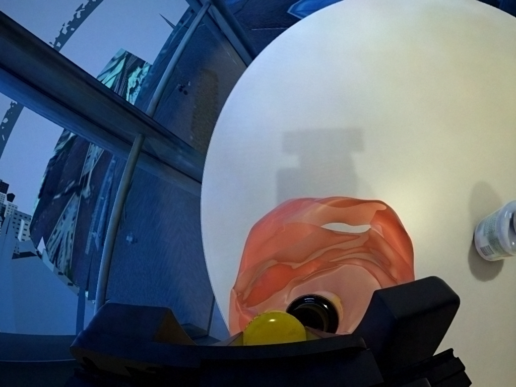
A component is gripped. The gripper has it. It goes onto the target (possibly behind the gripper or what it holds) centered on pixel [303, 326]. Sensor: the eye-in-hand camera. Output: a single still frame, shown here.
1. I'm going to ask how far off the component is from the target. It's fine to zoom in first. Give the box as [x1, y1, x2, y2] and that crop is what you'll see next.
[220, 267, 340, 387]
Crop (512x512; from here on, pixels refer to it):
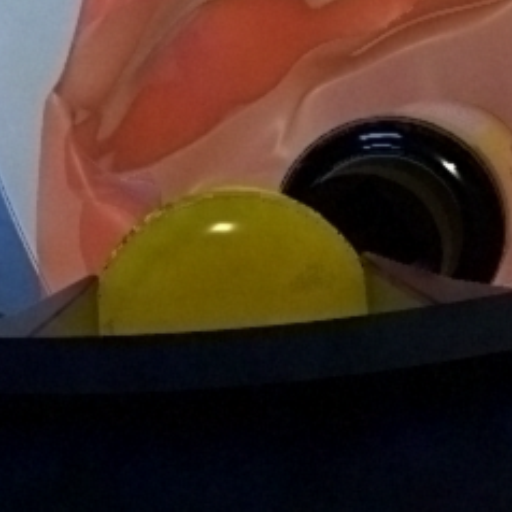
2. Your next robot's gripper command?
Tilt the component's back end 21° left, pivoting on its leading end. Shift the component 11 mm right and 2 mm up in the image. Then guide it straight on.
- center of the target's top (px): (357, 254)
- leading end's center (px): (232, 309)
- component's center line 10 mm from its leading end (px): (233, 323)
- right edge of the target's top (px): (443, 254)
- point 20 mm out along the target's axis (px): (329, 276)
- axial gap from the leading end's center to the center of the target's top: 38 mm
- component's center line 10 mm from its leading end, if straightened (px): (208, 323)
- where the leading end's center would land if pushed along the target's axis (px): (301, 264)
